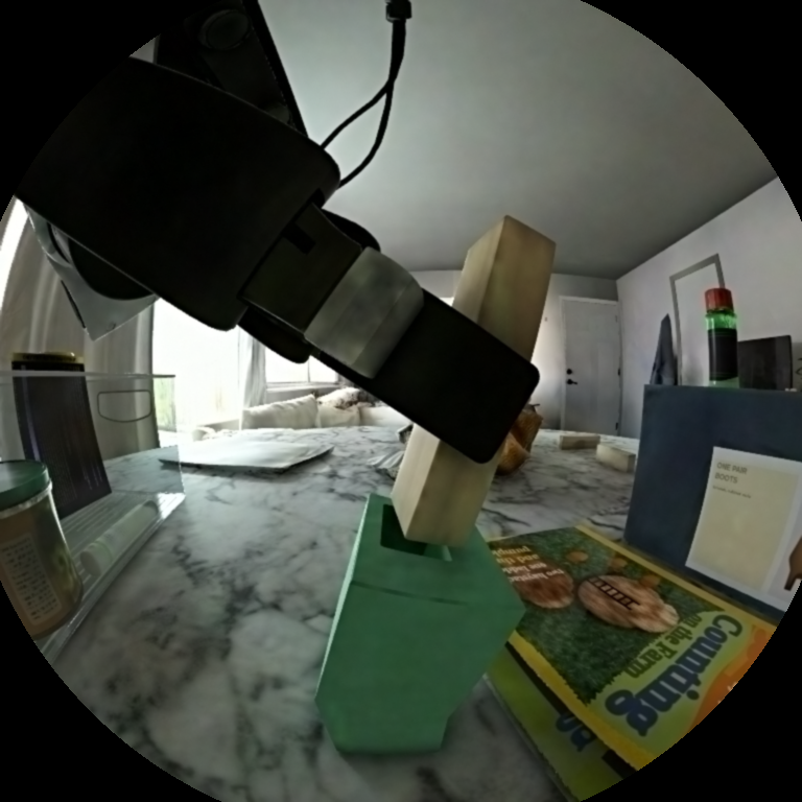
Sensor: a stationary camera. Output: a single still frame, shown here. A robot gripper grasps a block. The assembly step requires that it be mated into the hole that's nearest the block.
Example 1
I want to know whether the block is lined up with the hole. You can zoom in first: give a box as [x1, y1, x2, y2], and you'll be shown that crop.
[240, 170, 680, 610]
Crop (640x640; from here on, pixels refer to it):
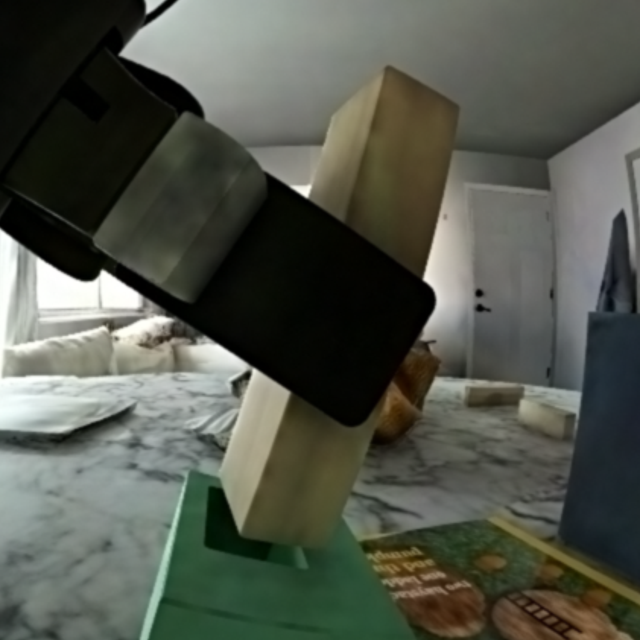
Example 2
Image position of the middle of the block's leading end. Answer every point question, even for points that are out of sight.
[266, 510]
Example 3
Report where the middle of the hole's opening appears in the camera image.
[252, 522]
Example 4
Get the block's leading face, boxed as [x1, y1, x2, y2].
[217, 475, 327, 552]
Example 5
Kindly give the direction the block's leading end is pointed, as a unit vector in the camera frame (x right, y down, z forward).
[-0.31, 0.95, 0.04]
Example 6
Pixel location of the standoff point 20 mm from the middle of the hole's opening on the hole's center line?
[286, 419]
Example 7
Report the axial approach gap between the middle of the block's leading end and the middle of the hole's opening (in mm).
3
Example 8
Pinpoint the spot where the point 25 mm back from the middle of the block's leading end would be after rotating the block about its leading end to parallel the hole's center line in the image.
[310, 377]
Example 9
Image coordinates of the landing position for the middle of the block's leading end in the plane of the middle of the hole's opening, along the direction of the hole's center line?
[261, 524]
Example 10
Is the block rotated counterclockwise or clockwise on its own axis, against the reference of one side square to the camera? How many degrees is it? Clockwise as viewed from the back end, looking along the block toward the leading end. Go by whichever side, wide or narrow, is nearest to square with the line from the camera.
23° counterclockwise
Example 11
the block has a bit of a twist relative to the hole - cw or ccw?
ccw
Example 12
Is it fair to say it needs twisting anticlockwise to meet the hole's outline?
No
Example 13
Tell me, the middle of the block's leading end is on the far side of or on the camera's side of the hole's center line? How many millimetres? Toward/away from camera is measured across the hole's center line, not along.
1 mm to the far side
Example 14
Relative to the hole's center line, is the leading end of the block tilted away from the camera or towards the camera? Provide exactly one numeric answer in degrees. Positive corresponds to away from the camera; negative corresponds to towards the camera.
1
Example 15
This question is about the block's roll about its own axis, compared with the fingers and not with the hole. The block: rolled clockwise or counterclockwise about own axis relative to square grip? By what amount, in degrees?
11° counterclockwise
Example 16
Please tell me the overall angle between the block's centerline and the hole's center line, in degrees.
2
